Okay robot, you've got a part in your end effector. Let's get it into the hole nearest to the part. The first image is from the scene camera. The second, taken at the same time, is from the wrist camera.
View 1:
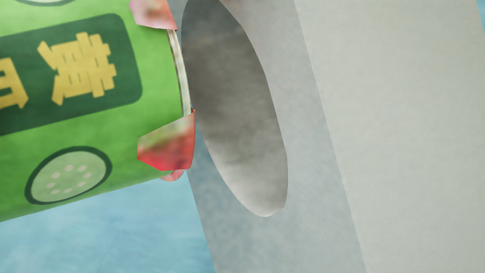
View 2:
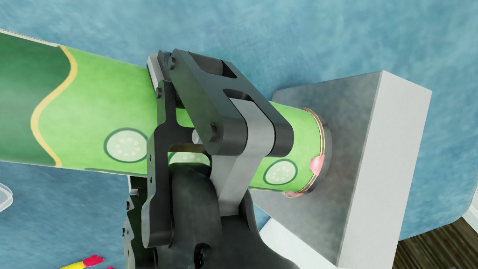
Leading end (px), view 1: [145, 66]
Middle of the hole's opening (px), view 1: [230, 106]
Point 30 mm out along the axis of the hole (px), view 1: [137, 137]
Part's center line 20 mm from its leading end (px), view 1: [79, 82]
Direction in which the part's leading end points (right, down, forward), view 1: [0.89, -0.24, 0.39]
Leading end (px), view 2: [293, 152]
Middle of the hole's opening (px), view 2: [303, 154]
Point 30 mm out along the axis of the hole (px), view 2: [273, 147]
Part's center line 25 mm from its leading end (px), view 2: [265, 147]
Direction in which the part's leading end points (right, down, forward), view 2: [0.90, 0.18, 0.40]
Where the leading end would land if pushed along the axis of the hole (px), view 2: [316, 158]
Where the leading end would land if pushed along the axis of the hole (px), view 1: [214, 46]
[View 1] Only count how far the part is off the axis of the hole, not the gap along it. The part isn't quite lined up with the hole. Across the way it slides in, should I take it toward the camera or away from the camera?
away
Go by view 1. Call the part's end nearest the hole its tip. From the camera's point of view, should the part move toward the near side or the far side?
Toward the far side.
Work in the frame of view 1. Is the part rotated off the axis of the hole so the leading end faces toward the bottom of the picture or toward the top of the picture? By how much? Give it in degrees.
Down, 3 degrees
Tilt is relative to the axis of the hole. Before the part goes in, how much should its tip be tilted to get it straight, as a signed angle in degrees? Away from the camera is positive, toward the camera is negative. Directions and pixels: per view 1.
-3°
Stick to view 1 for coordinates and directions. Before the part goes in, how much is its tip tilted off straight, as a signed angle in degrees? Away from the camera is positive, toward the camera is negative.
+3°
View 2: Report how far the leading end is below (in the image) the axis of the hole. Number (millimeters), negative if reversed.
0.3
